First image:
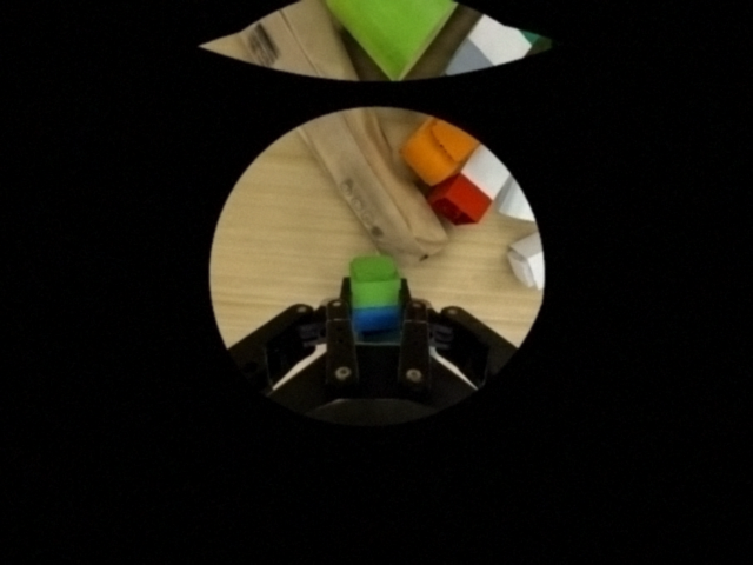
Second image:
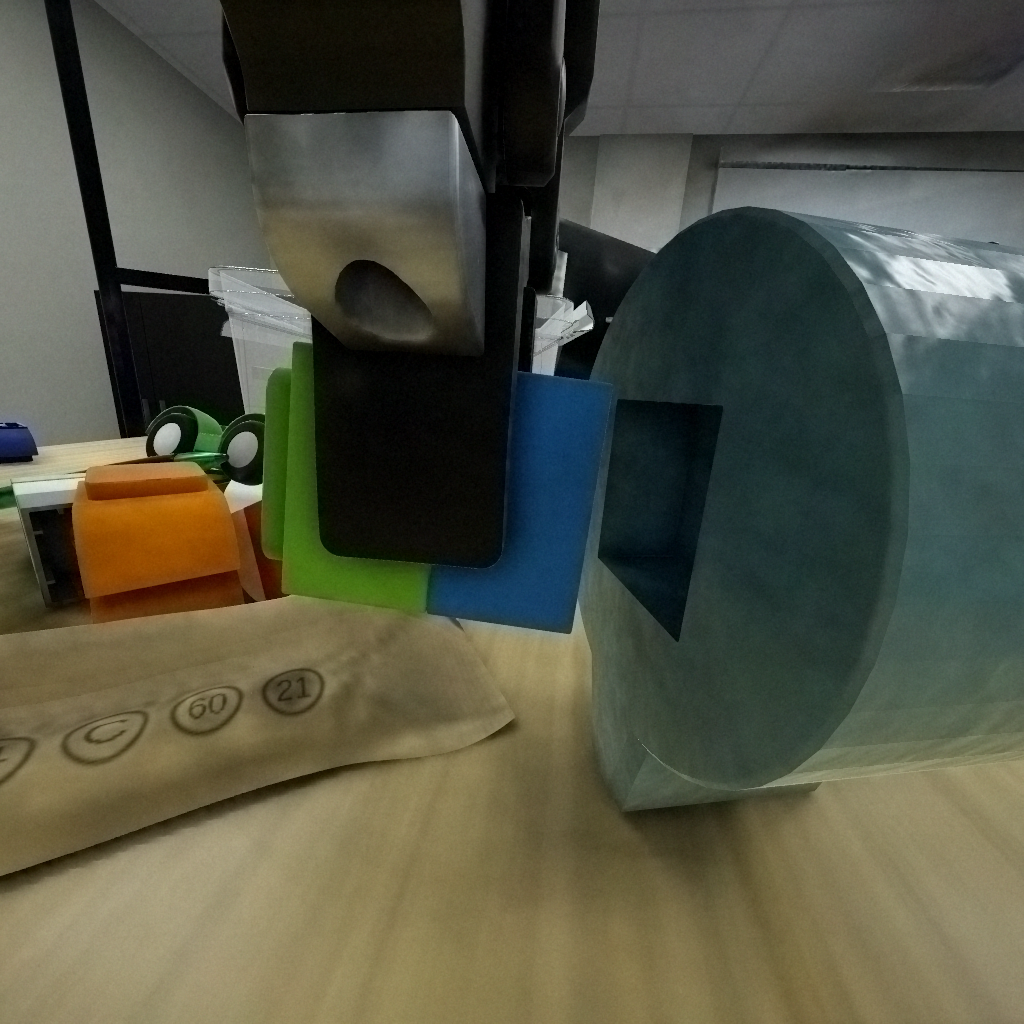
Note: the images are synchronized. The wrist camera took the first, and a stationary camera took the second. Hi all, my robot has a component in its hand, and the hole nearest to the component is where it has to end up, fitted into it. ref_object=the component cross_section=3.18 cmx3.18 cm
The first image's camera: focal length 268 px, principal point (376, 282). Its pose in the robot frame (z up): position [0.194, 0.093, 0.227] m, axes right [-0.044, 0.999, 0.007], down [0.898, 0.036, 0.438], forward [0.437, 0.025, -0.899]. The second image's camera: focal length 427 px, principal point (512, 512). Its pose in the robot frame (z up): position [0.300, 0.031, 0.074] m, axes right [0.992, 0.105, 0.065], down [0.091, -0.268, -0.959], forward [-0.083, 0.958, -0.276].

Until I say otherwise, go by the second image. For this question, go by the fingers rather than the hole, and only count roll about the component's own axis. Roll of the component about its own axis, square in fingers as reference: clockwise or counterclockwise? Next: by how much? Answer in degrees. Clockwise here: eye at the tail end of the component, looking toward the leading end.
Counterclockwise, 7 deg
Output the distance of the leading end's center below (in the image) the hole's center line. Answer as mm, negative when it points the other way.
-0.3
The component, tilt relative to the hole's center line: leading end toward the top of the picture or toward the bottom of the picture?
Down
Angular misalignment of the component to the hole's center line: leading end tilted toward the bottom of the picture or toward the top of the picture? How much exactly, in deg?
Down, 7 deg
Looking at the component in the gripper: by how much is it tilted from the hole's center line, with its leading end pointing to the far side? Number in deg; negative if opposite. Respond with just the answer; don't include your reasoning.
-11
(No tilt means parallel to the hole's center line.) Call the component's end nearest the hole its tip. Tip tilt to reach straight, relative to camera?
11° away from the camera.
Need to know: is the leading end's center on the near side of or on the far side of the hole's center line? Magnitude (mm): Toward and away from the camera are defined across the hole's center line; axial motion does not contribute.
Near side, 0.6 mm
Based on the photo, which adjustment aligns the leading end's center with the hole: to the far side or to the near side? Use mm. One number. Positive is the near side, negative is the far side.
-0.6
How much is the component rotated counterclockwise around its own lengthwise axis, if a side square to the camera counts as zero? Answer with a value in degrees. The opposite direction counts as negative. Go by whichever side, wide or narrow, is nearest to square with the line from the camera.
-7
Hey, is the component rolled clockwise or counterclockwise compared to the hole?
Counterclockwise
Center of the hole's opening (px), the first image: (378, 328)
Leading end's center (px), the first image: (374, 316)
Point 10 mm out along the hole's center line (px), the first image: (375, 317)
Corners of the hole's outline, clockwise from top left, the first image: (358, 320), (397, 312), (401, 337), (356, 346)
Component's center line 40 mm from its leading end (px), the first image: (373, 268)
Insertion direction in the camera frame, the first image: [0.22, 0.88, 0.43]
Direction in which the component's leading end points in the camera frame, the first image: [0.01, 0.87, 0.49]
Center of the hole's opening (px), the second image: (643, 502)
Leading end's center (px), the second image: (577, 498)
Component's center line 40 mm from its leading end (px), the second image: (330, 464)
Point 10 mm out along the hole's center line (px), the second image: (585, 500)
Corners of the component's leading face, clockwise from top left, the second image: (581, 405), (614, 383), (571, 636), (555, 565)
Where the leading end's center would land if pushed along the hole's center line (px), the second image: (644, 500)
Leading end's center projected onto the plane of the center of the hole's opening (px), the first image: (377, 328)
